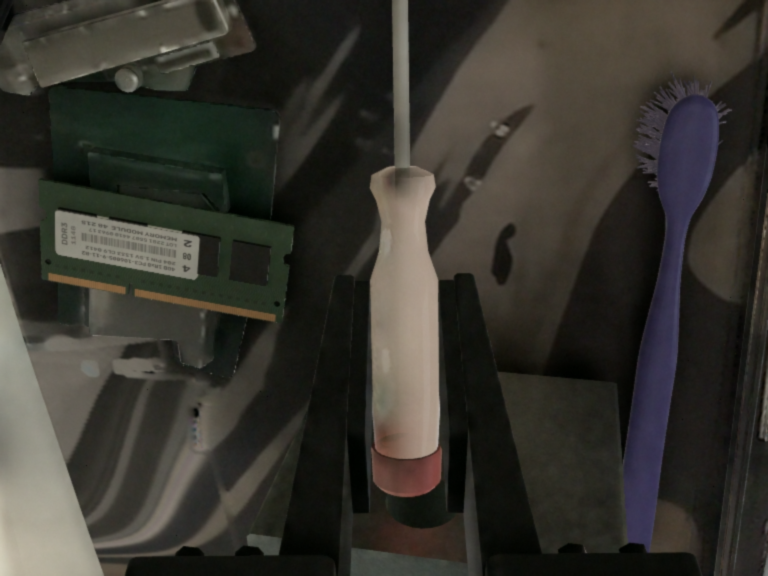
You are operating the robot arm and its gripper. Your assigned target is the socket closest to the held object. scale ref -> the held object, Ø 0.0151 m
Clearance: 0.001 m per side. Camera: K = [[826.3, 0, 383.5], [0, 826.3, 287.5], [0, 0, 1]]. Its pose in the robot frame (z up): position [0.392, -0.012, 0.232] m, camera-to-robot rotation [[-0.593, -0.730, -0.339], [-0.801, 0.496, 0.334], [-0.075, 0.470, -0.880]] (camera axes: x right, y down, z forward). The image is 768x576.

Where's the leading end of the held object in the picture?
(406, 483)
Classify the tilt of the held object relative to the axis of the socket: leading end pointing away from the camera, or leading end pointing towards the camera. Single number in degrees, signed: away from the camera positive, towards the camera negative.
-15
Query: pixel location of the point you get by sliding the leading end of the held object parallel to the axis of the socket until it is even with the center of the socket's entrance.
(407, 518)
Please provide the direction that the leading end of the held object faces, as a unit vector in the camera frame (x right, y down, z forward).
[0.02, 0.97, 0.23]
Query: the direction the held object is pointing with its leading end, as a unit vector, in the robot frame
[-0.80, 0.54, 0.25]
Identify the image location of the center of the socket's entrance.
(422, 501)
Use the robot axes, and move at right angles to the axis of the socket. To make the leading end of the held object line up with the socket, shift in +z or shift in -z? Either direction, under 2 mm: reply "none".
-z
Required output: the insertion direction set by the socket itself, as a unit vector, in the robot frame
[-0.82, 0.57, 0.00]
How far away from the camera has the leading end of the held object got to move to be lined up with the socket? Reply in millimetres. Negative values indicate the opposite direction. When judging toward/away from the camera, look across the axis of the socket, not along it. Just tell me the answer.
+5
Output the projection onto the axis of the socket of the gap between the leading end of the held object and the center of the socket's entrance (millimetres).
10 mm
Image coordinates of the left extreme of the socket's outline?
(385, 501)
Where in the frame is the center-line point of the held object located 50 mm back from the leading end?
(403, 258)
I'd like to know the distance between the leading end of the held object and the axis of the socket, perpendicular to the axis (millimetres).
6 mm
